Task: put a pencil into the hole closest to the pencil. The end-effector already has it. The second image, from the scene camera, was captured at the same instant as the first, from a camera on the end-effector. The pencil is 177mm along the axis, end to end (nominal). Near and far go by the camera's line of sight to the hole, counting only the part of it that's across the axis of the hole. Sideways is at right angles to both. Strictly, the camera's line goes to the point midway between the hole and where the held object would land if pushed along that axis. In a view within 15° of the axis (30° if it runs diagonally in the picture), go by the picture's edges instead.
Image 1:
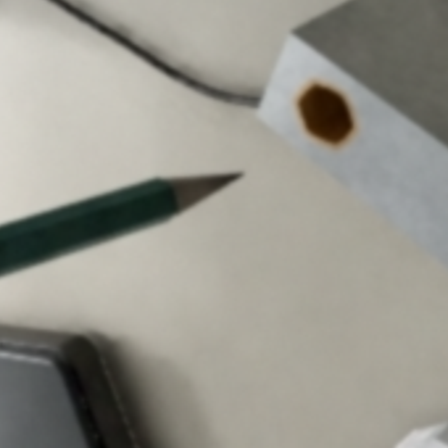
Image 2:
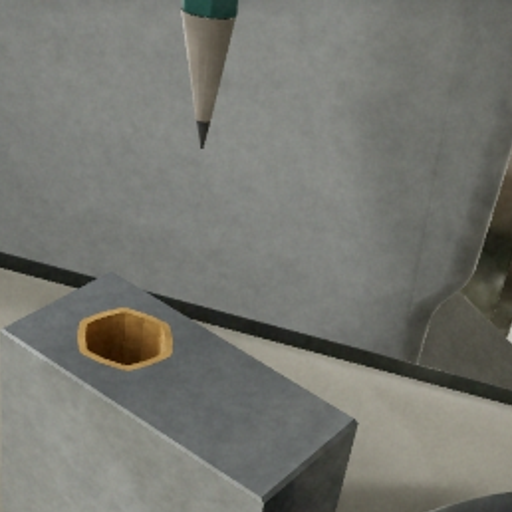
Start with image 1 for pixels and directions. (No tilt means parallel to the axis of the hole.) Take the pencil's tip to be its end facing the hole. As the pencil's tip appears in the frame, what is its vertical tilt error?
Tip tilted down
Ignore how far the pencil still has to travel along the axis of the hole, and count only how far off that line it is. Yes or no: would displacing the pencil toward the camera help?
No
